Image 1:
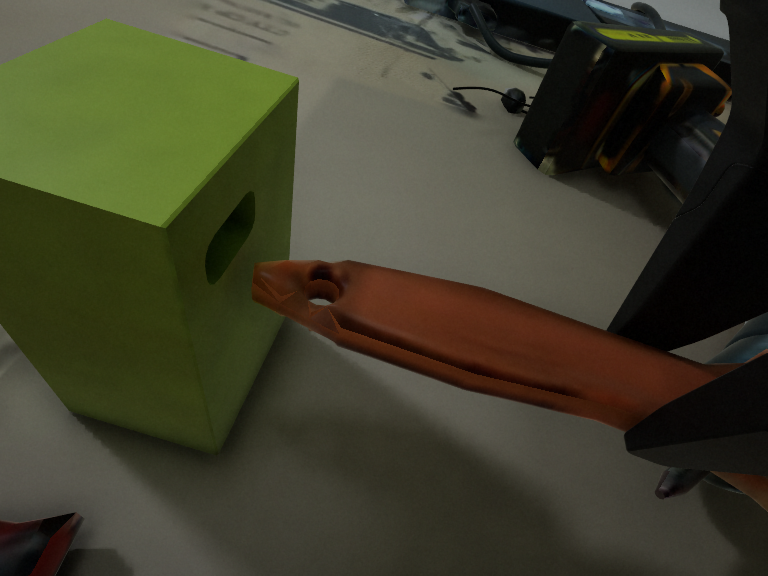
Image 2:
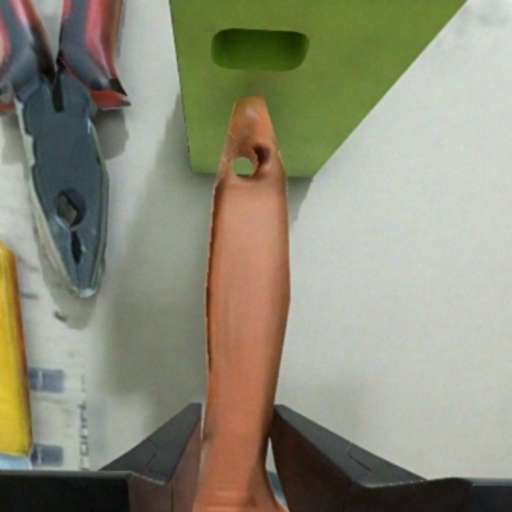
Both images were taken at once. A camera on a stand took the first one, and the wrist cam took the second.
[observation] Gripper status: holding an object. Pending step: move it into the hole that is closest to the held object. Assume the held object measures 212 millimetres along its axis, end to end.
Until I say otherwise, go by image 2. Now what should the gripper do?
Move the object 11.2 mm towards the camera. Then guide it straight in.
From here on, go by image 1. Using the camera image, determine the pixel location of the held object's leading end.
[251, 273]
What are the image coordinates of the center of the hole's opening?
[232, 236]
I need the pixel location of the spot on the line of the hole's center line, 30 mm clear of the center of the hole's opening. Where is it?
[367, 277]
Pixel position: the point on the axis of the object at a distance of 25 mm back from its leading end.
[353, 304]
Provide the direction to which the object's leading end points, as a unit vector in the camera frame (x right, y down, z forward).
[-0.96, -0.29, 0.00]
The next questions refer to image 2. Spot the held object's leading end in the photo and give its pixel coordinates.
[254, 97]
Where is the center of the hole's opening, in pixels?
[258, 51]
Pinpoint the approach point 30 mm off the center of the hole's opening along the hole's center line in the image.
[250, 188]
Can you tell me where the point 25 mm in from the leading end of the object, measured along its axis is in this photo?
[248, 195]
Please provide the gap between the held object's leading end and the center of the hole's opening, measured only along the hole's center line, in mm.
3.4
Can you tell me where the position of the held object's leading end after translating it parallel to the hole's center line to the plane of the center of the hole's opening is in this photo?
[255, 82]
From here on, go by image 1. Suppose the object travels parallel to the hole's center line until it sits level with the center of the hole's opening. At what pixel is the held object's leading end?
[237, 269]
